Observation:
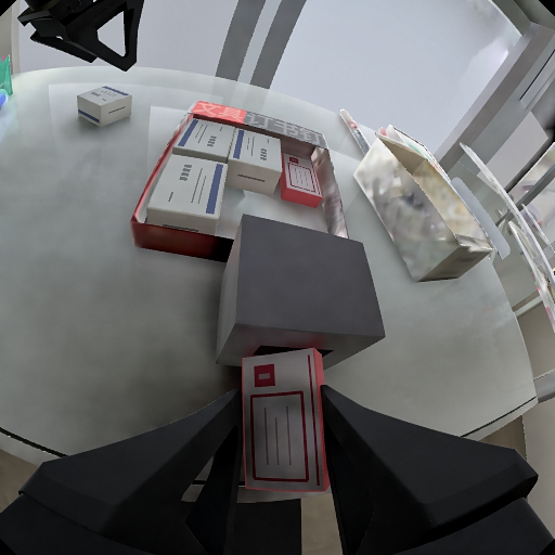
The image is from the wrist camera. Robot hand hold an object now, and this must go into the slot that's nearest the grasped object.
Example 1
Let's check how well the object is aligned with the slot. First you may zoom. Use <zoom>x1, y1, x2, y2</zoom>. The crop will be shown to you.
<zoom>160, 300, 370, 510</zoom>
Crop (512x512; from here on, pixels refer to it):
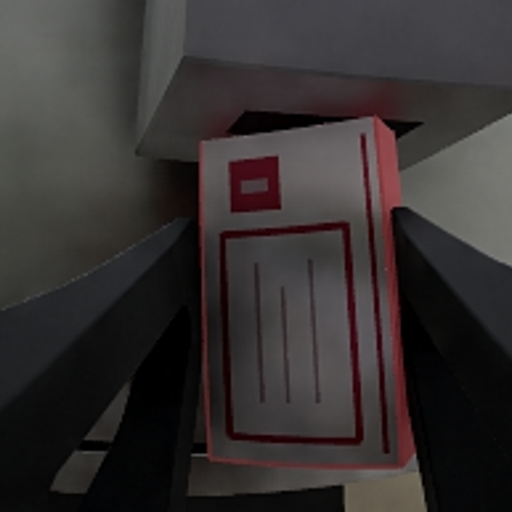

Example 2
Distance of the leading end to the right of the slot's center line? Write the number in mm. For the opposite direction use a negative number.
-4.7
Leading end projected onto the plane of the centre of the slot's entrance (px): (296, 128)
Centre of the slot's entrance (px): (325, 129)
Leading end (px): (297, 137)
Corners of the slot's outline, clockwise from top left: (246, 109), (426, 121), (389, 143), (224, 133)
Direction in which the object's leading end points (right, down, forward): [-0.05, -0.86, 0.51]
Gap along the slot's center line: 1.5 mm

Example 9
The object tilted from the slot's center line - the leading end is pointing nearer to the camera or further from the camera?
Nearer

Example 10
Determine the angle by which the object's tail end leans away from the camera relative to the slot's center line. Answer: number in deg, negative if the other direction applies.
2

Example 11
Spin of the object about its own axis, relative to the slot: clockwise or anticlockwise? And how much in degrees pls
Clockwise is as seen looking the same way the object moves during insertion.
41° anticlockwise

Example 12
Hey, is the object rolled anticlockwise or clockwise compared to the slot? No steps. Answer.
Anticlockwise

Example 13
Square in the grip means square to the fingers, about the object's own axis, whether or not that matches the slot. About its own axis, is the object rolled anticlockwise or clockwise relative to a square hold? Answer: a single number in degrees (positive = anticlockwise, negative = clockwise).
19
